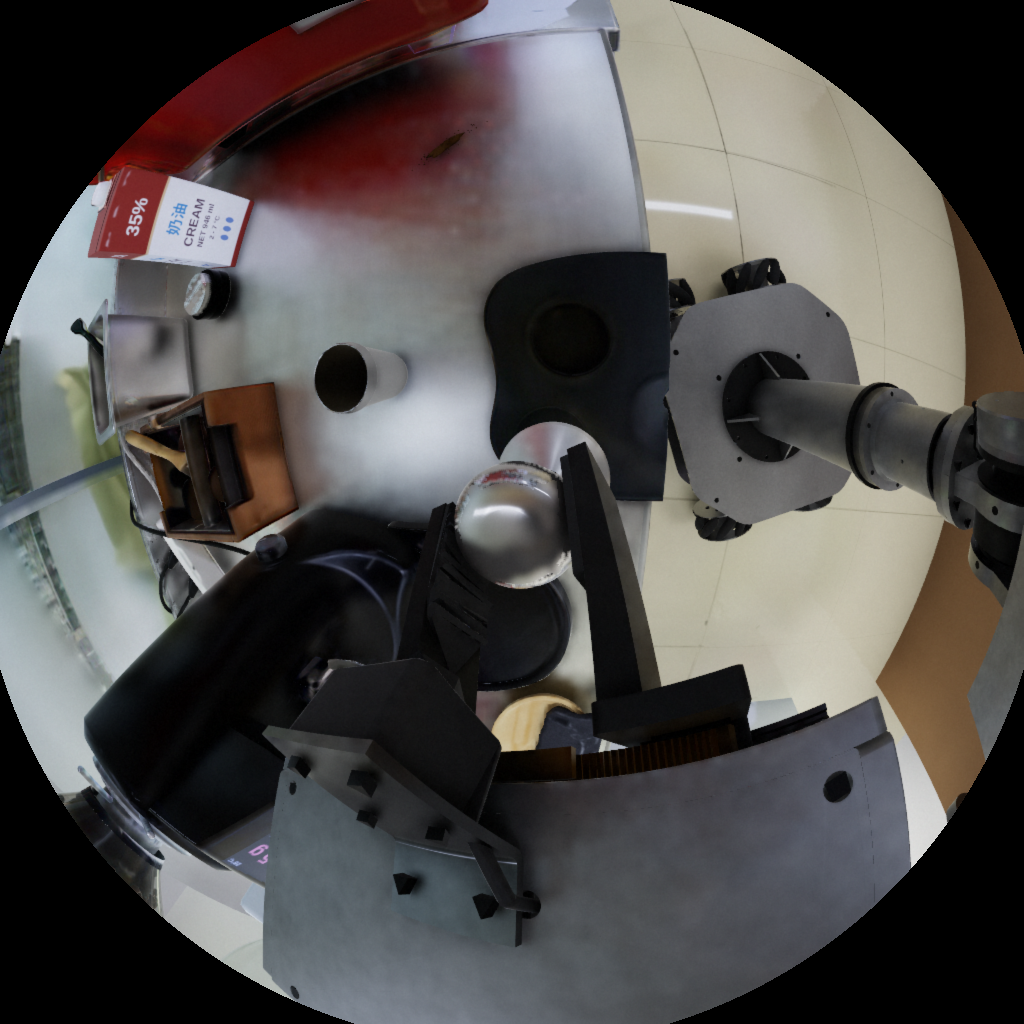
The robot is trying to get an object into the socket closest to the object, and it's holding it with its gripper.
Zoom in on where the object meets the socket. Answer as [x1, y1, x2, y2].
[460, 360, 720, 620]
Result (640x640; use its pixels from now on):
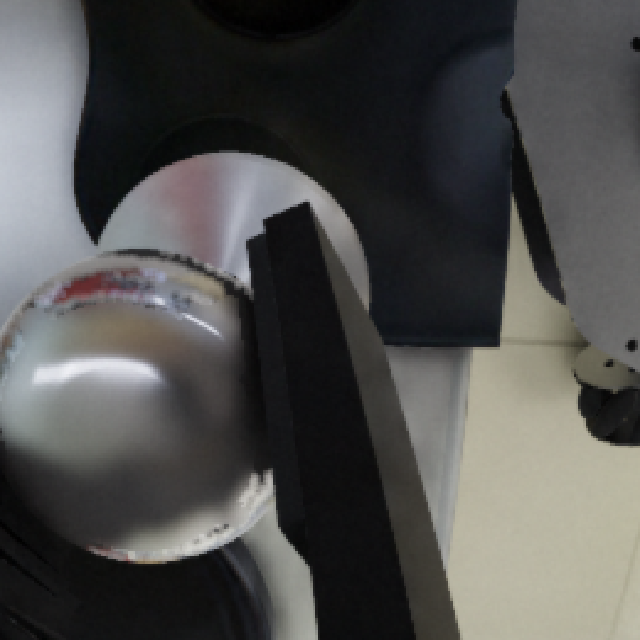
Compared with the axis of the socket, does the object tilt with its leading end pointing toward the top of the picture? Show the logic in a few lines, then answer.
Leading end at [231, 290]
50 mm back along its center line: [179, 358]
If it were straight, that would be at [198, 372]
The difference has a component of 12.1 px toward the top of the picture
At about 5.96 px/mm, that's 12.1 / 5.96 = 2.0 mm
Its tail end leans asin(2.0 / 50) = 2° that way, so its leading end points toward the bottom of the picture
So: No
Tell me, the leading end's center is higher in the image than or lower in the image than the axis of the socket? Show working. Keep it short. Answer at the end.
Leading end at [231, 290], socket at [224, 211]
Gap along the axis ≈ 118.0 mm
Pushed straight in, it lands at [266, 199]
Its miss has a component of 14.1 px toward the top of the picture
Scale that way ≈ 2.93 px/mm
Offset = 14.1 / 2.93 = 4.8 mm
So: Higher
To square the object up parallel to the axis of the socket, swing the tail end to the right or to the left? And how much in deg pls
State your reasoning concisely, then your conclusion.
Leading end at [231, 290]
50 mm back along its center line: [179, 358]
If it were straight, that would be at [198, 372]
The difference has a component of 19.4 px to the left
At about 6.29 px/mm, that's 19.4 / 6.29 = 3.1 mm
Its tail end leans asin(3.1 / 50) = 4° that way, so its leading end points to the right
So: Right, 4°
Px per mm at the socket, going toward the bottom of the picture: 2.9
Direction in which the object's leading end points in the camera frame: [0.27, -0.30, 0.91]
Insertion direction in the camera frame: [0.21, -0.35, 0.91]
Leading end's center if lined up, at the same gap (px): [164, 308]
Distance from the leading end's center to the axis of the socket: 15.0 mm
